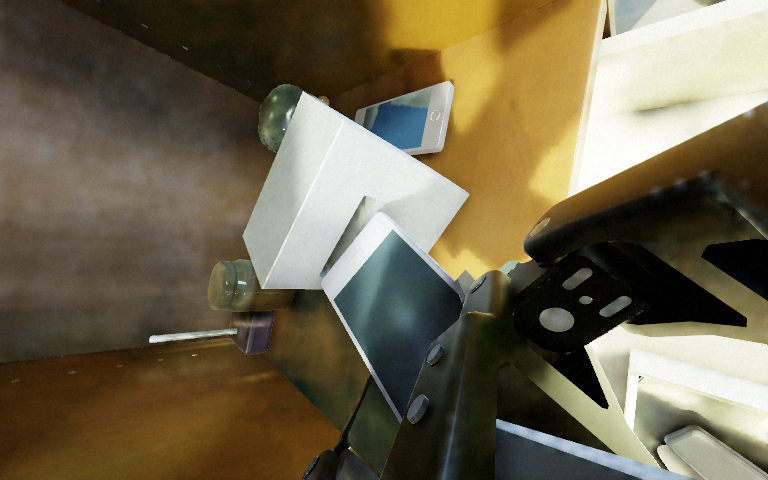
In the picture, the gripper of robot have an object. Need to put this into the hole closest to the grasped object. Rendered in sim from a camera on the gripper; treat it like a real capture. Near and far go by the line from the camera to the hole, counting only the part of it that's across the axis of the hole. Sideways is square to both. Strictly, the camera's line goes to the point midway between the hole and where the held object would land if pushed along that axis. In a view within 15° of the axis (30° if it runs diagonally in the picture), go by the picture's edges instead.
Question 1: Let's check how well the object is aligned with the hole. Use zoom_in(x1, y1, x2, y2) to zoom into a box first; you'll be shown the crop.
zoom_in(260, 190, 470, 400)
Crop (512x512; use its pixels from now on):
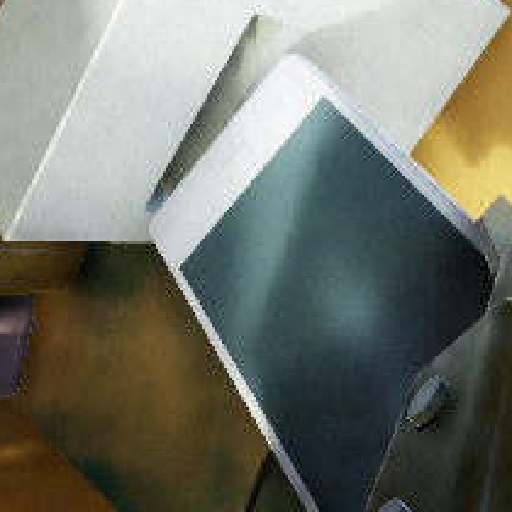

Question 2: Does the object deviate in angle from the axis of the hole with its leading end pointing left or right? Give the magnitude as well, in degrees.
0°

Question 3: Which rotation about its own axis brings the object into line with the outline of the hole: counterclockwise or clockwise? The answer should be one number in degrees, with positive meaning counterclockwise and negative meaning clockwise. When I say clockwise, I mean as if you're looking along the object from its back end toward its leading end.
13

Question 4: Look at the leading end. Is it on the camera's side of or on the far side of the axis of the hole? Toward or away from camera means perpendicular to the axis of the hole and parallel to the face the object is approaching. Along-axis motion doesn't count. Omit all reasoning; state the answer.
Far side
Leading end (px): (225, 140)
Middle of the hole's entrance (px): (211, 120)
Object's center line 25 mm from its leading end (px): (283, 215)
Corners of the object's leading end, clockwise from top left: (288, 47), (307, 61), (168, 226), (144, 219)
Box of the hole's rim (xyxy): [141, 11, 285, 212]
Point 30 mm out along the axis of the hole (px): (280, 210)
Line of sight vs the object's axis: 49°
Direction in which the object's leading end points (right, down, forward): [-0.53, -0.57, 0.62]
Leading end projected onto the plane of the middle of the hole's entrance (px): (218, 131)
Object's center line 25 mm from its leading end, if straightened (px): (283, 216)
